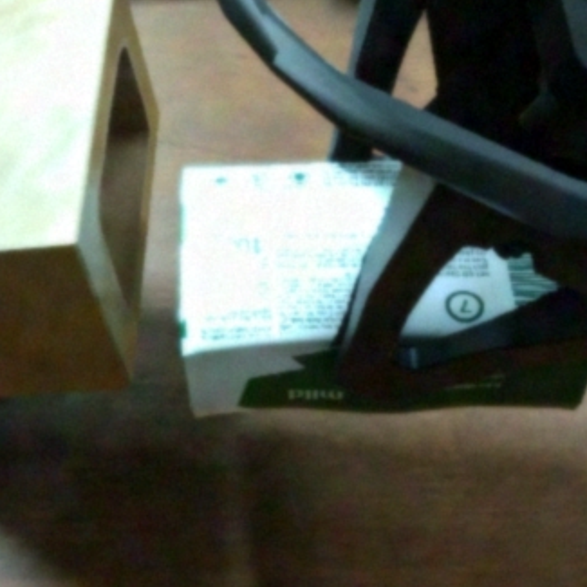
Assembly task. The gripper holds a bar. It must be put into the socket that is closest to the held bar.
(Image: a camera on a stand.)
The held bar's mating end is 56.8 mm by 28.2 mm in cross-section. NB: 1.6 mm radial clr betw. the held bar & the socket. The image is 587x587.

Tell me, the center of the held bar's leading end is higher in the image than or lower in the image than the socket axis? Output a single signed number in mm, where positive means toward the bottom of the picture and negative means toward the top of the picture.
+27

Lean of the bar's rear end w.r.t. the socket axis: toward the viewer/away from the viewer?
away

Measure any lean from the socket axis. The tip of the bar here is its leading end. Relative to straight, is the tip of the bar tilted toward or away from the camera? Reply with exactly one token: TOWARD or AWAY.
TOWARD

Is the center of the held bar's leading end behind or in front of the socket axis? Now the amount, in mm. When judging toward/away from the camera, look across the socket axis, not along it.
0 mm

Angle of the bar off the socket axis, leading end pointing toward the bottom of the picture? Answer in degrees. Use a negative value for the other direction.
-4

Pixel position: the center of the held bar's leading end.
(182, 283)

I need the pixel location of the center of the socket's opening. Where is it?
(125, 167)

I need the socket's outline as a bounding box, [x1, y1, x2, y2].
[100, 46, 149, 308]

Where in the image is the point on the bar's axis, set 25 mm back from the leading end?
(293, 280)

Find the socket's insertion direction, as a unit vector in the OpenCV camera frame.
[-0.97, 0.07, 0.23]

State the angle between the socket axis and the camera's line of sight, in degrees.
77

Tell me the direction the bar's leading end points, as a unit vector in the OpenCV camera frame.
[-1.00, 0.02, 0.08]

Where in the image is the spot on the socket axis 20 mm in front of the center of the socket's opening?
(213, 159)

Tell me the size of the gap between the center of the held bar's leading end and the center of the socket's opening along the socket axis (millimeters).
10

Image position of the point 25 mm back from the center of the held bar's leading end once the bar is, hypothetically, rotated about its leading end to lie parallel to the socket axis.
(292, 274)

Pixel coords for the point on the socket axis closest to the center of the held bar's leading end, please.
(171, 163)

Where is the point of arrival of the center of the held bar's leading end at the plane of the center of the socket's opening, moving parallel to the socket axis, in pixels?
(136, 287)

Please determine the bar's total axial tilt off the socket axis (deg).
9
